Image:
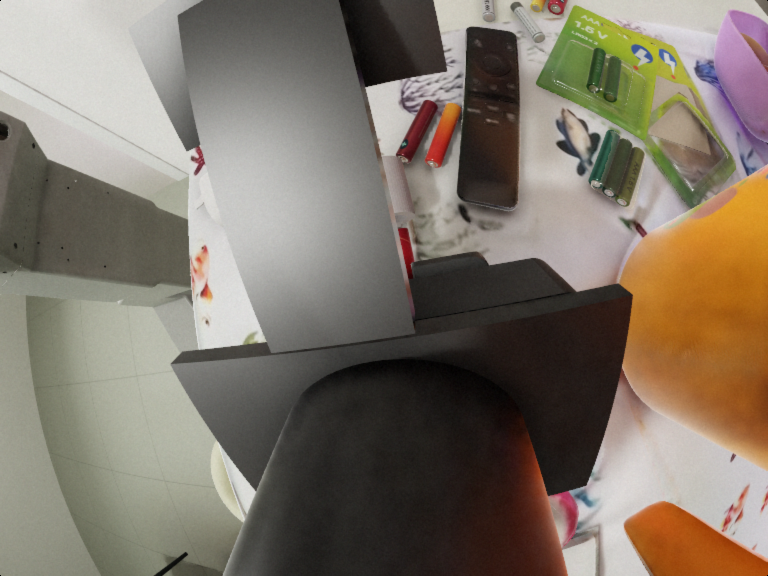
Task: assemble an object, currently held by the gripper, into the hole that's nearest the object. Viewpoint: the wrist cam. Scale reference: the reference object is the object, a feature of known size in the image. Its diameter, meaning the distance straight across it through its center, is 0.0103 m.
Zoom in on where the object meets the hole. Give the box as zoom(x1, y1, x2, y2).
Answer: zoom(360, 180, 460, 280)
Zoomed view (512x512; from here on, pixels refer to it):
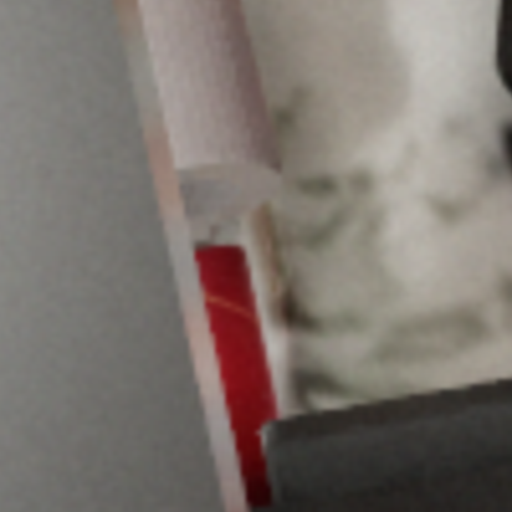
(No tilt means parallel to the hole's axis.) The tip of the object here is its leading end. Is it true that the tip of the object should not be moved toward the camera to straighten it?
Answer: Yes
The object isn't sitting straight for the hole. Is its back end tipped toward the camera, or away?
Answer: Away
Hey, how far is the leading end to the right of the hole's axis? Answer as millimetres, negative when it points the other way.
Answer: -0.1
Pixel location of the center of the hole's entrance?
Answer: (183, 201)
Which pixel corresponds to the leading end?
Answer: (192, 243)
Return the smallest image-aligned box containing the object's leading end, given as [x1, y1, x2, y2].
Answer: [143, 231, 241, 255]
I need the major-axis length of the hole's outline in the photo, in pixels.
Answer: 117 px
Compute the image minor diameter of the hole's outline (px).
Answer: 37 px
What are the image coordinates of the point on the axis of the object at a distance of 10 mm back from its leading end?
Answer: (213, 343)
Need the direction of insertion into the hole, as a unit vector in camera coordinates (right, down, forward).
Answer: [-0.20, -0.97, 0.12]
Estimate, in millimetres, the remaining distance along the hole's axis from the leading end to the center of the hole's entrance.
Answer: 4.6 mm
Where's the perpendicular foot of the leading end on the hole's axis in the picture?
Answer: (193, 244)
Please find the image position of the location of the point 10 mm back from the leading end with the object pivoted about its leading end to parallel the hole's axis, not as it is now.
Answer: (213, 340)
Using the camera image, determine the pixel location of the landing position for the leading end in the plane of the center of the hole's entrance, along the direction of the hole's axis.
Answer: (182, 200)
